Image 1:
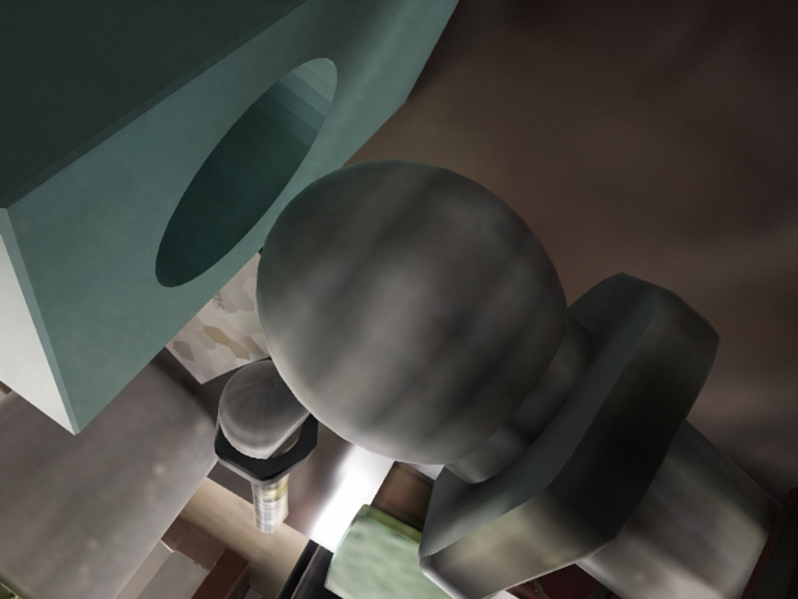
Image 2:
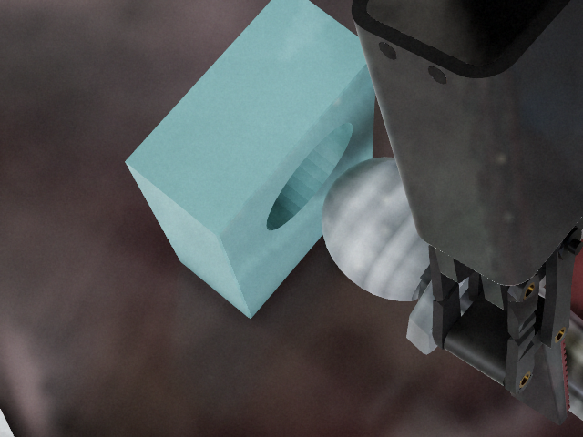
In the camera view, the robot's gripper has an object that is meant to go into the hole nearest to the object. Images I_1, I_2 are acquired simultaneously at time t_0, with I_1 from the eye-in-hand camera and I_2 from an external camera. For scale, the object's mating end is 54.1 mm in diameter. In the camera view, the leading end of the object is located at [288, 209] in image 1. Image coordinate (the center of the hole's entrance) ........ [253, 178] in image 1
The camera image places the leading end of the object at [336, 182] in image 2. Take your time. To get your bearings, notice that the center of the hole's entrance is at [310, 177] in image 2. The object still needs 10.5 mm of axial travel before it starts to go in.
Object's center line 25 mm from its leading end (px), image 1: [388, 292]
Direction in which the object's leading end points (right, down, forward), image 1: [-0.77, -0.64, -0.03]
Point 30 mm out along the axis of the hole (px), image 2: [367, 221]
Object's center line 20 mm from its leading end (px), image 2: [374, 212]
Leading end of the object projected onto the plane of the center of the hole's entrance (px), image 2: [316, 167]
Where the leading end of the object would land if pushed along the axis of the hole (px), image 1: [245, 176]
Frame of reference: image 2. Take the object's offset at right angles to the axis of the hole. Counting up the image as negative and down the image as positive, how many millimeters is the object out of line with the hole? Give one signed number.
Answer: -4.9 mm
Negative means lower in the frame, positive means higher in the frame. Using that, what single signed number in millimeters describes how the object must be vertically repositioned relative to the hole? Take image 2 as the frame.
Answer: -4.9 mm
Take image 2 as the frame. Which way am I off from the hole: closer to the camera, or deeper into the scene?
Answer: Closer to the camera.
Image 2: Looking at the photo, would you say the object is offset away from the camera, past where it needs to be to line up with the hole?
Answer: No
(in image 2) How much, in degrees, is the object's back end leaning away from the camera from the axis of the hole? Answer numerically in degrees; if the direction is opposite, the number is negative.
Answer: -2.1
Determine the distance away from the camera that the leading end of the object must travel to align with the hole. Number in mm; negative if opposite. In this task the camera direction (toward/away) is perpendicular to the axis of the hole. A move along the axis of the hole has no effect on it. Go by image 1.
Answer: +5.5
